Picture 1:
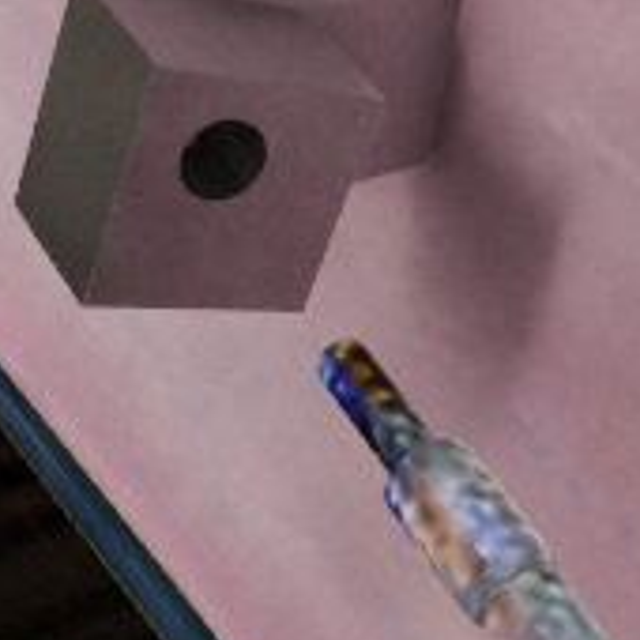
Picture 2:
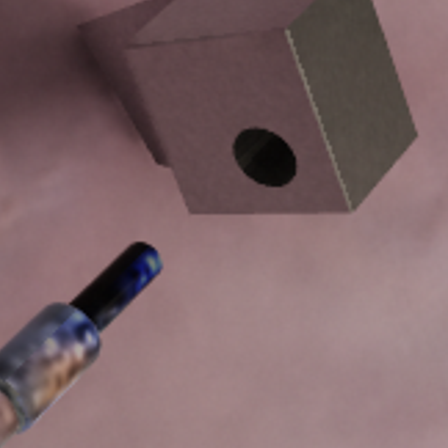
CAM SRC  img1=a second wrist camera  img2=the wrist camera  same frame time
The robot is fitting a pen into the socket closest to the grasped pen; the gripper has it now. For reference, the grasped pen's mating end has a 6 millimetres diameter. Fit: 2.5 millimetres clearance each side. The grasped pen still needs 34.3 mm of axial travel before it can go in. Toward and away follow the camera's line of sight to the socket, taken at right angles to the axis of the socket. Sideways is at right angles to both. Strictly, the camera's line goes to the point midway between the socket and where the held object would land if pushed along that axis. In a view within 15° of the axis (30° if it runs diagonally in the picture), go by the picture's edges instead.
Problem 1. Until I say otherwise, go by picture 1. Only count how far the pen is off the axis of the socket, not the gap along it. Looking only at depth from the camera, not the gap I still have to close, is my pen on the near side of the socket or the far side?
It's on the far side.
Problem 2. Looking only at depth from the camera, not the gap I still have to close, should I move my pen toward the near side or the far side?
Toward the near side.
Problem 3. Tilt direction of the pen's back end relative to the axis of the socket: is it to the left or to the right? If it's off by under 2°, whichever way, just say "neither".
neither
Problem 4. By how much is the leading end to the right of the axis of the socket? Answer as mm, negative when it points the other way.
-3.7
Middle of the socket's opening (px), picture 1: [223, 160]
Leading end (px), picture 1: [338, 356]
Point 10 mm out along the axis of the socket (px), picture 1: [260, 205]
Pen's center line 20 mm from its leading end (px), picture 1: [428, 477]
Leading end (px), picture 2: [147, 255]
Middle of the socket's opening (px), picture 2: [264, 157]
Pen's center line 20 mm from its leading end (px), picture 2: [70, 332]
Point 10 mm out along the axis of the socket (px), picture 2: [233, 190]
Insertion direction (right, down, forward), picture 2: [0.63, -0.53, 0.56]
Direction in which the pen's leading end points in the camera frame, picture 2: [0.64, -0.51, 0.57]
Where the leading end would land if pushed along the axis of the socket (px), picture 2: [262, 135]
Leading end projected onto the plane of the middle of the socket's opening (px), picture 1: [206, 188]
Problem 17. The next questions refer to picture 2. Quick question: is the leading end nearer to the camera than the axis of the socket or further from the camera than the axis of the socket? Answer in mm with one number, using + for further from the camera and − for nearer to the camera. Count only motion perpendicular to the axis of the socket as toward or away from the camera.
-3.2
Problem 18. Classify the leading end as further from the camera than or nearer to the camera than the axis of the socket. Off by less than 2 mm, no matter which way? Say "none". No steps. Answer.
Nearer
